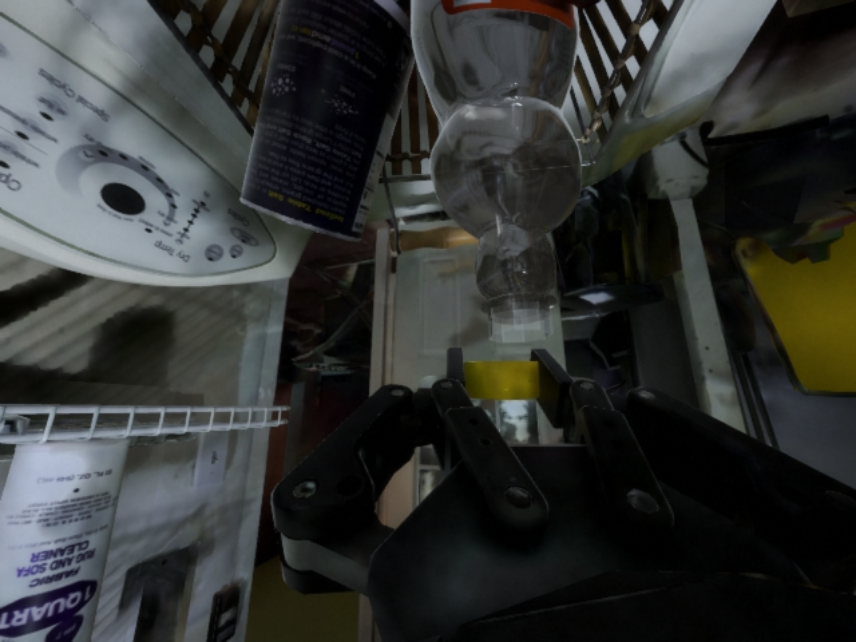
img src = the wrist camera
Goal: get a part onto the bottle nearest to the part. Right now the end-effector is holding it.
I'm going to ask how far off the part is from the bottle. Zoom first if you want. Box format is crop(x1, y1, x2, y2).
crop(420, 230, 620, 430)
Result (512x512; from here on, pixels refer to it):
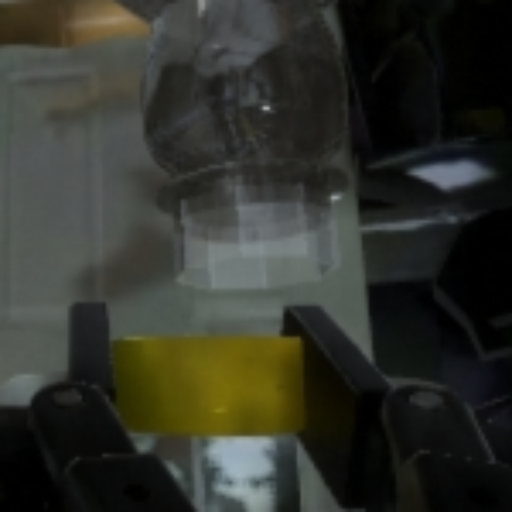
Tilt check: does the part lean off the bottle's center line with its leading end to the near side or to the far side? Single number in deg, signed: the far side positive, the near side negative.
-6.1
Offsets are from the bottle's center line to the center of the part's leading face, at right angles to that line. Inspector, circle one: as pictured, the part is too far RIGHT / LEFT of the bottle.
Left
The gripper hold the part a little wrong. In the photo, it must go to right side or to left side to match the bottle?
Right side
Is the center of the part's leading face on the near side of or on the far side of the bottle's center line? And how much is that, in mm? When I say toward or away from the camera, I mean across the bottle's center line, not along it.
Can't tell exactly from this view: probably between 1 mm to the near side and 11 mm to the far side. I'd look again from closer, or from another side.
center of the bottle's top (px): (255, 275)
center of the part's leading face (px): (204, 339)
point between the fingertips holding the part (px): (191, 343)
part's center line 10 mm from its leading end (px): (206, 395)
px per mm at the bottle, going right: 5.7
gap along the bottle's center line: 11 mm
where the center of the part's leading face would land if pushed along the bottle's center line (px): (200, 282)
